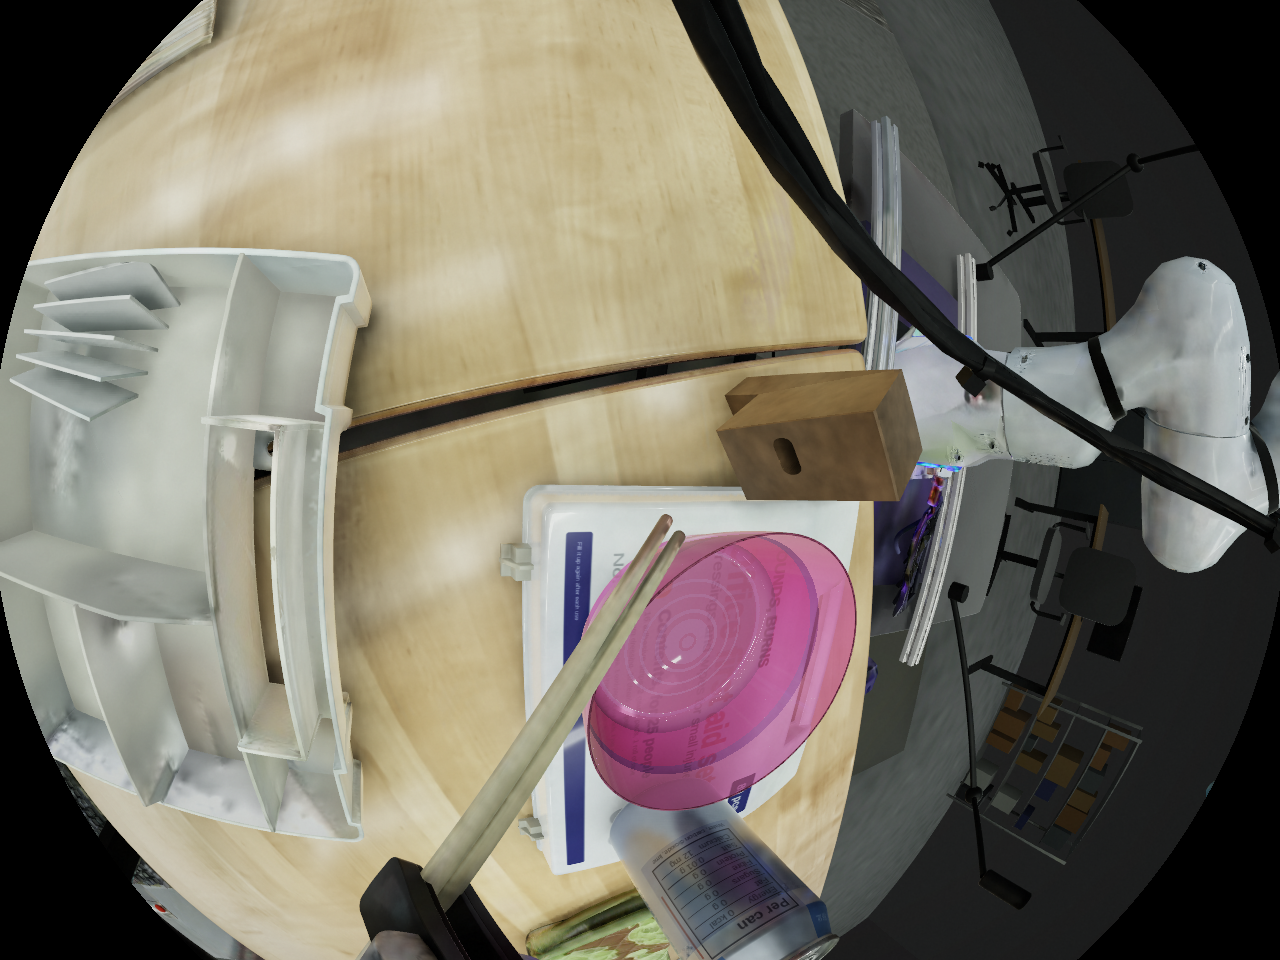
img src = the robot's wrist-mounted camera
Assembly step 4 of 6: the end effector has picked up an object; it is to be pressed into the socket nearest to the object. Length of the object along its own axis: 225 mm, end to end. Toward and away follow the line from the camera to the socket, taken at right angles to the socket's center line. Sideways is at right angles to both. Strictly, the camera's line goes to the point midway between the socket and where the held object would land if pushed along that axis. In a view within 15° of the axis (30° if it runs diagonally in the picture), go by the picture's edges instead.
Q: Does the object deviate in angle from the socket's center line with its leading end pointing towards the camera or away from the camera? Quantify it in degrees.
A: 0°
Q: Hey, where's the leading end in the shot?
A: x=675, y=524
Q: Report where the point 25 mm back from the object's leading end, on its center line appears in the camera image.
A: x=631, y=595
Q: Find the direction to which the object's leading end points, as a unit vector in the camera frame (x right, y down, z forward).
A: [0.49, -0.69, 0.54]
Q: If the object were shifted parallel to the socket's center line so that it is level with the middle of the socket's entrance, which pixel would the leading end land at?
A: x=767, y=435
